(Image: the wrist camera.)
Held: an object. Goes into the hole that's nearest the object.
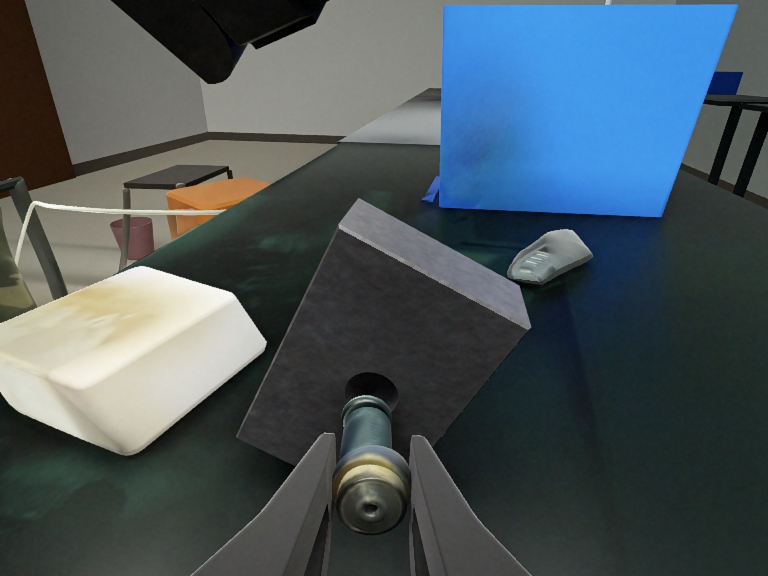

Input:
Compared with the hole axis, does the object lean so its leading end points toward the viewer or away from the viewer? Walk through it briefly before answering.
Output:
If it were straight, the object would be seen about 43° from end-on
It's seen about 32° from end-on
Its tail end leans 43 - 32 = 11° toward the viewer, so its leading end points away from the viewer
Answer: away
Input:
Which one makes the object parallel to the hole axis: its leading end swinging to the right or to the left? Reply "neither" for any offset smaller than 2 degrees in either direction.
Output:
right
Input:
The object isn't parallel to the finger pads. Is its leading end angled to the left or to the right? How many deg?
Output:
left, 1 degree
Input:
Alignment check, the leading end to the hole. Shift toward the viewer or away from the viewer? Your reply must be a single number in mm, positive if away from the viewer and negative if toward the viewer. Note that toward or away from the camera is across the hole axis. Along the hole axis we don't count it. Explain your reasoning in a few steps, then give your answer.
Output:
Leading end at (366,417), hole at (371,395)
Gap along the axis ≈ 6.6 mm
Pushed straight in, it lands at (370,401)
Its miss has a component of 6.7 px away from the viewer
Scale that way ≈ 2.64 px/mm
Offset = 6.7 / 2.64 = 2.5 mm
Answer: -2.5
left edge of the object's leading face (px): (341,412)
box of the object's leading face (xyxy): [341, 394, 391, 439]
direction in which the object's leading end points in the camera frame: [-0.01, -0.28, 0.96]
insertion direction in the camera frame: [0.15, -0.43, 0.89]
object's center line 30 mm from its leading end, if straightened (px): (342,510)
